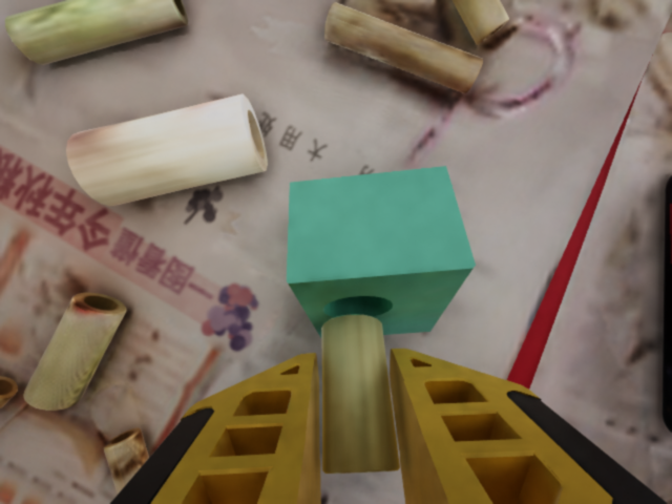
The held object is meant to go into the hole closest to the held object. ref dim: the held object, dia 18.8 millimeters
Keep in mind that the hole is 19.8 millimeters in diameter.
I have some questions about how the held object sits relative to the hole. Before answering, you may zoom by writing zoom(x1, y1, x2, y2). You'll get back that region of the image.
zoom(210, 254, 460, 504)
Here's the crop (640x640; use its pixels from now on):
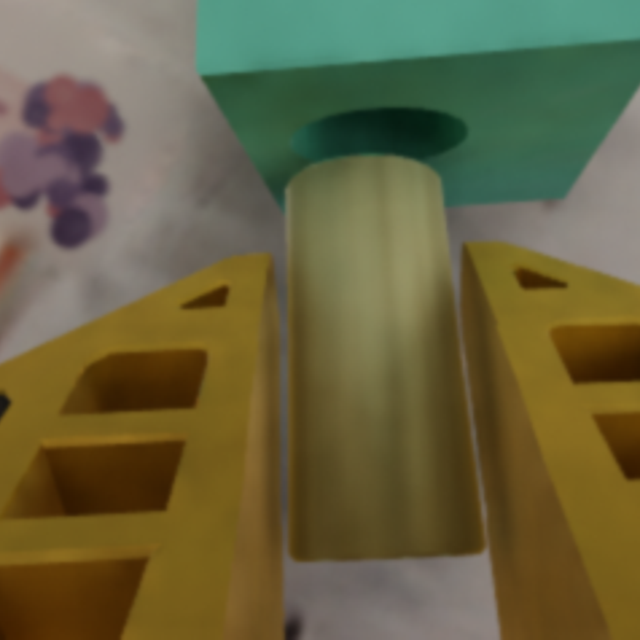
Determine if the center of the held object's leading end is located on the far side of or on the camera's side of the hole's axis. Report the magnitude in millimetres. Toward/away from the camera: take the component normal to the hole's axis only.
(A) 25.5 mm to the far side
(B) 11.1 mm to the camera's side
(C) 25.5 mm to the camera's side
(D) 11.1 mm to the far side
D
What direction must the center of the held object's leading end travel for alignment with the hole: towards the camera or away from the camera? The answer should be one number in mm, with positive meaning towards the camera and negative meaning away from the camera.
+11.1
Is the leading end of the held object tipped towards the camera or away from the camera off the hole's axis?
Away
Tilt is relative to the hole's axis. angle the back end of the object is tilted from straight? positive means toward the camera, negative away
+6°
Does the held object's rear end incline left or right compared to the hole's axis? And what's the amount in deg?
0°
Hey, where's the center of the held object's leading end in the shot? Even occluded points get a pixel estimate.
[363, 183]
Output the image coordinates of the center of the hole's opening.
[378, 139]
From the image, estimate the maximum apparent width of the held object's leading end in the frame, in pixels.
154 px
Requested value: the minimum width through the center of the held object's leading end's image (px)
57 px
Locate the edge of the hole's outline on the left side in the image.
[289, 145]
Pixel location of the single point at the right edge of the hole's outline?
[469, 133]
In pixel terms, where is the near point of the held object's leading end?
[360, 152]
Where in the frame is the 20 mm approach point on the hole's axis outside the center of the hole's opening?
[395, 333]
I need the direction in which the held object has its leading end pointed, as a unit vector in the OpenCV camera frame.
[-0.03, -0.82, 0.57]
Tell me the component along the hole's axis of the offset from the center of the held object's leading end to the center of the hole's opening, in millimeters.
1.8 mm
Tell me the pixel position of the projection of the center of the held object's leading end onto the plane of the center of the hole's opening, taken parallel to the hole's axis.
[362, 169]
